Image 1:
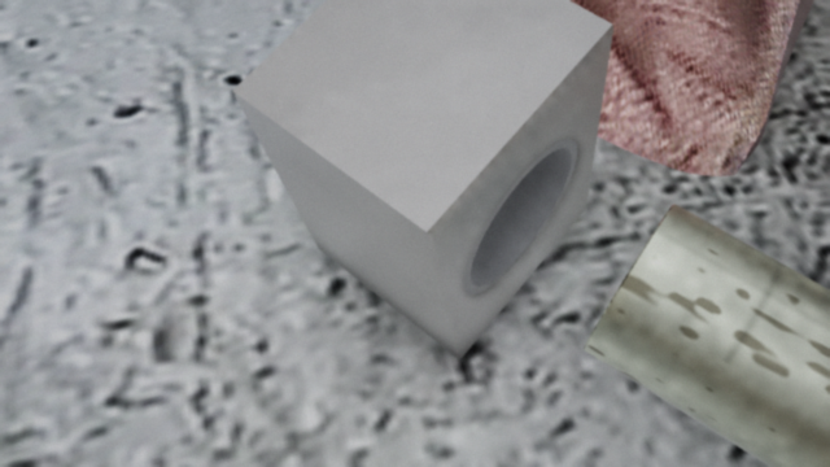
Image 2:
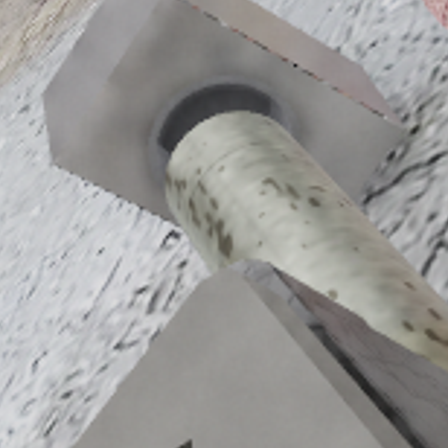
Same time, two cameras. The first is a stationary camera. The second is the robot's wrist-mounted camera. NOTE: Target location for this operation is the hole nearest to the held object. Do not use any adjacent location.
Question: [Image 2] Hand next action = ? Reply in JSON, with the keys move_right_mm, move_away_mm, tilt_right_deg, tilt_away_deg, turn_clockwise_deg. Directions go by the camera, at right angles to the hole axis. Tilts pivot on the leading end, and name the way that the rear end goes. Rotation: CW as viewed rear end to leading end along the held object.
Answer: {"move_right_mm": 0.9, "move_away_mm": 3.3, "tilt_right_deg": -7, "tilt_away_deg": 0, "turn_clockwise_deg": 0}
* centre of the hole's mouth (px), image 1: (522, 219)
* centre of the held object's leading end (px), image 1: (628, 276)
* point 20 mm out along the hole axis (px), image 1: (600, 272)
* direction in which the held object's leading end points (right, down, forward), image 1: [-0.82, -0.51, 0.26]
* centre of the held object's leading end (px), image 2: (234, 177)
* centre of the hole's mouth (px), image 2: (225, 147)
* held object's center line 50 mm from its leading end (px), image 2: (299, 261)
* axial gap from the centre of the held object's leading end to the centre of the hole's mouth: 25.4 mm
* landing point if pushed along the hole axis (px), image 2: (217, 137)
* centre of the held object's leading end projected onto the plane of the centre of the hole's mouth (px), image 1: (525, 208)
